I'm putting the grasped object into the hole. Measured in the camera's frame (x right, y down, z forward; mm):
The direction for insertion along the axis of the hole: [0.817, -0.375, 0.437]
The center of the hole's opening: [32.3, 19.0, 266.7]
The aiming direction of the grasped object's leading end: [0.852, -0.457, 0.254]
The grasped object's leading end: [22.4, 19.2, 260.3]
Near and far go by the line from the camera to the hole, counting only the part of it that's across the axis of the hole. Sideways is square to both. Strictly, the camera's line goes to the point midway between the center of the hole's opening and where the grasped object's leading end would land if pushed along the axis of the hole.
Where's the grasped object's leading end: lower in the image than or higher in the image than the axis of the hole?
Higher

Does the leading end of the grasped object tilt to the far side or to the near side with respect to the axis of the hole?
Near side

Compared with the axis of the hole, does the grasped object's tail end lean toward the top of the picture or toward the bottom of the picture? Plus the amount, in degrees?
2° down

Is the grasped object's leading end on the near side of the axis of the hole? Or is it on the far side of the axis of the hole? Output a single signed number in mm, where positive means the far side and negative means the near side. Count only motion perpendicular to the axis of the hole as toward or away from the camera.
-2.2
